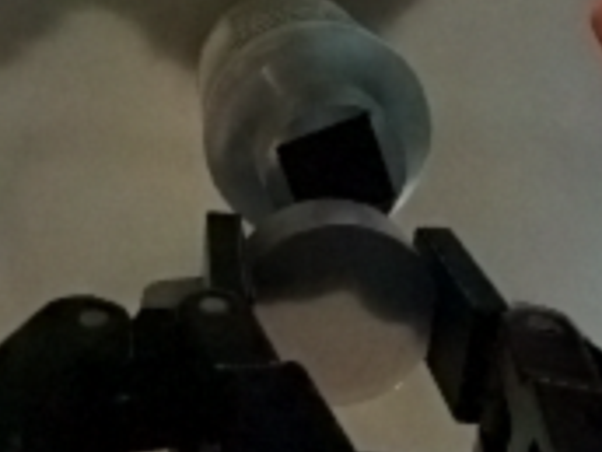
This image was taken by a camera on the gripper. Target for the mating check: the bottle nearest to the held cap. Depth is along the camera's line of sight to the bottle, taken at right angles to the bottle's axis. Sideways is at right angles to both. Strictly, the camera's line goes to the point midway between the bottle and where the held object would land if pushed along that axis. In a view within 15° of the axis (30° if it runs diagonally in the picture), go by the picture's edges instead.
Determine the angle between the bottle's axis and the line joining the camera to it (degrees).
24
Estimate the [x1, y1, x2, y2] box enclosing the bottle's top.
[264, 103, 407, 237]
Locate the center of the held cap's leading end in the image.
(324, 287)
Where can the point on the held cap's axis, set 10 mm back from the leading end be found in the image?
(333, 311)
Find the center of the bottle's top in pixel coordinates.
(335, 172)
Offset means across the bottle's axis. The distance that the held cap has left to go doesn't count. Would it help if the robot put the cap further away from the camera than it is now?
No
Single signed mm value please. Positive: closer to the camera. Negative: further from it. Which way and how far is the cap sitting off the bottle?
-16
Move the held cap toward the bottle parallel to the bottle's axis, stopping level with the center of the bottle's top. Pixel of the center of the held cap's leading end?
(312, 254)
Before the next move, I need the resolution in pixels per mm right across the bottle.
4.7
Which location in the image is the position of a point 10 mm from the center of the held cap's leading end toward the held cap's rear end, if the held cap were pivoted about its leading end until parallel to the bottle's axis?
(334, 313)
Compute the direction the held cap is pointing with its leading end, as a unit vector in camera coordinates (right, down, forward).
[0.02, -0.27, 0.96]
